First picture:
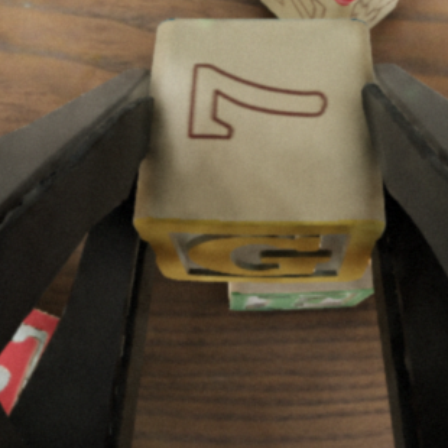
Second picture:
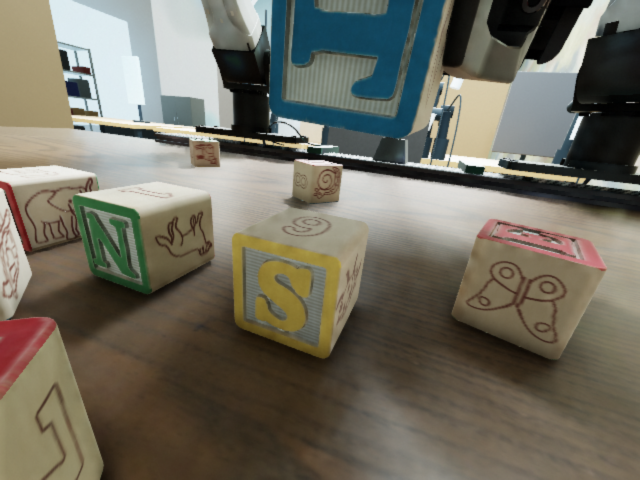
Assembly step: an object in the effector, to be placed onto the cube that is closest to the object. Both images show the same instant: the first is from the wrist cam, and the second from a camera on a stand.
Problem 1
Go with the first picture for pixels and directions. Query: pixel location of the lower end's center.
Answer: (264, 196)
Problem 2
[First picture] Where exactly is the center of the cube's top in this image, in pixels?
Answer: (304, 222)
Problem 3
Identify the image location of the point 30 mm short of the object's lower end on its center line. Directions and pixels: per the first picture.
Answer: (260, 113)
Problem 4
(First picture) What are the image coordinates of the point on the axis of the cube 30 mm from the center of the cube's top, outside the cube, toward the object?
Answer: (324, 178)
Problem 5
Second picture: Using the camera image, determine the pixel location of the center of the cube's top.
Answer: (308, 226)
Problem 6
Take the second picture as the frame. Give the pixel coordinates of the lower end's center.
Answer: (355, 124)
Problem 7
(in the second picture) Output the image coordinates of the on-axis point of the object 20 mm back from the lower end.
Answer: (373, 21)
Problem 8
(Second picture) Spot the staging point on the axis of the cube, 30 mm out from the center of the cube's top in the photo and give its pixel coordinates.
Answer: (316, 109)
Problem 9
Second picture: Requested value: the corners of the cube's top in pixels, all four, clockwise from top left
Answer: (231, 231), (287, 206), (369, 222), (339, 258)
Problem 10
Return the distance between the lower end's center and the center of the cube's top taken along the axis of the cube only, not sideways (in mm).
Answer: 27.4 mm
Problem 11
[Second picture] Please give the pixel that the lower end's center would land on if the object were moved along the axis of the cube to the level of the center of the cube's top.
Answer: (342, 231)
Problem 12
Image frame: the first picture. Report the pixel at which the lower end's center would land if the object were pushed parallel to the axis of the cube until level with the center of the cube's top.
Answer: (256, 232)
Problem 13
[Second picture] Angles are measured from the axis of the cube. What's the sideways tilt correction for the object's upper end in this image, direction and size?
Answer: Left, 2°
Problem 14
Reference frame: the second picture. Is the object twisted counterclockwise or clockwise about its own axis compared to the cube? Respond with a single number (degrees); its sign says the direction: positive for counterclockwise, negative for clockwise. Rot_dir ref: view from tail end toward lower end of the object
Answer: -2
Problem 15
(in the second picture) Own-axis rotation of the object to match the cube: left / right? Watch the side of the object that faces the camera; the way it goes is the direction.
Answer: right
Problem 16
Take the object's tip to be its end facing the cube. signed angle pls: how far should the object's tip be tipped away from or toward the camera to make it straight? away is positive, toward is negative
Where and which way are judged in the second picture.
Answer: -6°
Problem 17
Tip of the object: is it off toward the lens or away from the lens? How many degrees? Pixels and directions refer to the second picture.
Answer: Away from the lens, 6°
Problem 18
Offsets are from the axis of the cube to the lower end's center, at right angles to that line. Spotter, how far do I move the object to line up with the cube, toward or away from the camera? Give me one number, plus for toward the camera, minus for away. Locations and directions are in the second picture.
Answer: -1.2 mm
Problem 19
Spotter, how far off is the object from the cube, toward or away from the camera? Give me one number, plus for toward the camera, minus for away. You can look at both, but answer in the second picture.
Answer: +1.2 mm
